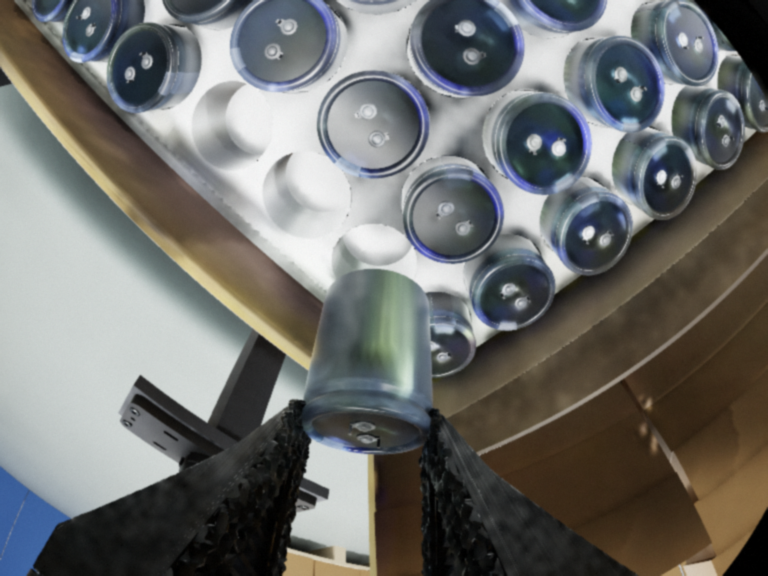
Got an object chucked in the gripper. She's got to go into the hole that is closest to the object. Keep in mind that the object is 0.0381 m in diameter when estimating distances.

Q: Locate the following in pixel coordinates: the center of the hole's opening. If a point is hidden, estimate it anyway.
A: (373, 264)
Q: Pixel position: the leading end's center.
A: (376, 305)
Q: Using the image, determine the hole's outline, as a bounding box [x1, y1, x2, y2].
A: [331, 224, 417, 299]
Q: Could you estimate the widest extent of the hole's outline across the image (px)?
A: 86
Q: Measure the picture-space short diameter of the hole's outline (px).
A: 75
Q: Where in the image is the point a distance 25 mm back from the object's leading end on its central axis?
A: (371, 362)
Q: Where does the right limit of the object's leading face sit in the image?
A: (427, 311)
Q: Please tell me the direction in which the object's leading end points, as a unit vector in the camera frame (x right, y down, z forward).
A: [0.05, -0.71, 0.71]
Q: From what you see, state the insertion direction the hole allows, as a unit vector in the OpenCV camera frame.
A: [0.04, -0.54, 0.84]
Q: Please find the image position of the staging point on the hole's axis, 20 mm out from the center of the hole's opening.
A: (370, 288)
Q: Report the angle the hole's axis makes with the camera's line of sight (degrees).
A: 29
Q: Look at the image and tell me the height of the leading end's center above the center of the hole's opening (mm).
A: 34
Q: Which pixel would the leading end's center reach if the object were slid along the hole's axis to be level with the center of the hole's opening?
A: (381, 261)
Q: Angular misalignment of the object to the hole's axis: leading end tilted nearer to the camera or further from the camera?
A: nearer
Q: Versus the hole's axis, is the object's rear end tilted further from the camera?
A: yes
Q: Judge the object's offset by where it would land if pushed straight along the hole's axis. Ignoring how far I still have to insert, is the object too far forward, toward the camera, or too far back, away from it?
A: It's too far forward.
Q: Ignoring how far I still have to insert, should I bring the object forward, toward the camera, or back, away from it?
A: I should bring it back.
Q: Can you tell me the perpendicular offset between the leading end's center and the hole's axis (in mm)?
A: 4
